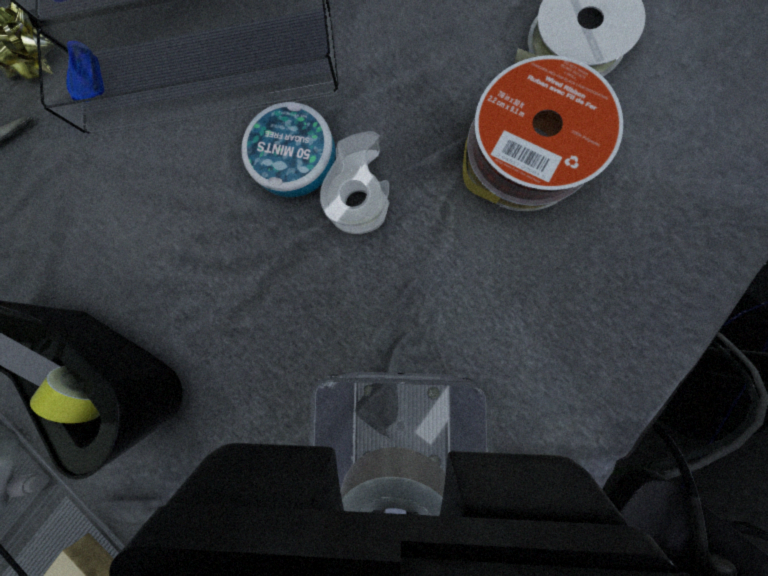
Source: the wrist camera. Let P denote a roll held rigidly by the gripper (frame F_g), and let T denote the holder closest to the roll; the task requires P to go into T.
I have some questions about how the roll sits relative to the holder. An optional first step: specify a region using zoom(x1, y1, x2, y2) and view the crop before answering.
zoom(220, 206, 590, 576)
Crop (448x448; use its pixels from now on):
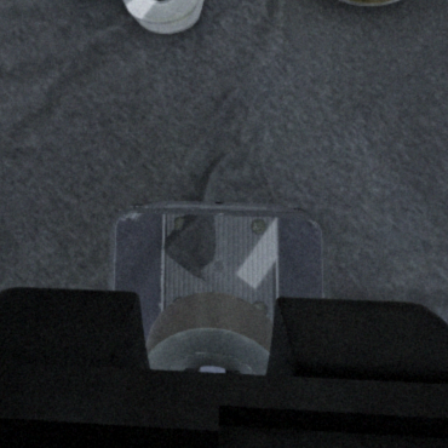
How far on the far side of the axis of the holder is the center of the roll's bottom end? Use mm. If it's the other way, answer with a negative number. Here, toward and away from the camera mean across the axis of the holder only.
0
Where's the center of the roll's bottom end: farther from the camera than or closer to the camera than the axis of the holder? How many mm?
0 mm
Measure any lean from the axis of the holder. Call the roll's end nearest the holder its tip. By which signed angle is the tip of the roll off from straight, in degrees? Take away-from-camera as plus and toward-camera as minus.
-14°
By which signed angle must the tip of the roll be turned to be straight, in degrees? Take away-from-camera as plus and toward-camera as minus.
+14°
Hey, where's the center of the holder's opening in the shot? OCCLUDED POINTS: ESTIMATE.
[215, 324]
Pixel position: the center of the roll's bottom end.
[214, 354]
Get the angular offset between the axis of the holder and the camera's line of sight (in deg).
27
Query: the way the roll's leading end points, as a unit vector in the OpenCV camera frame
[0.08, -0.14, 0.99]
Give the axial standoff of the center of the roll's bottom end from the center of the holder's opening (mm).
21
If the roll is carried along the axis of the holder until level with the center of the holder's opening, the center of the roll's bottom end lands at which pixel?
[216, 325]
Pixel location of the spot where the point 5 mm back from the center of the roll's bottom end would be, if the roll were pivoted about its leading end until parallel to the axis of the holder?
[214, 362]
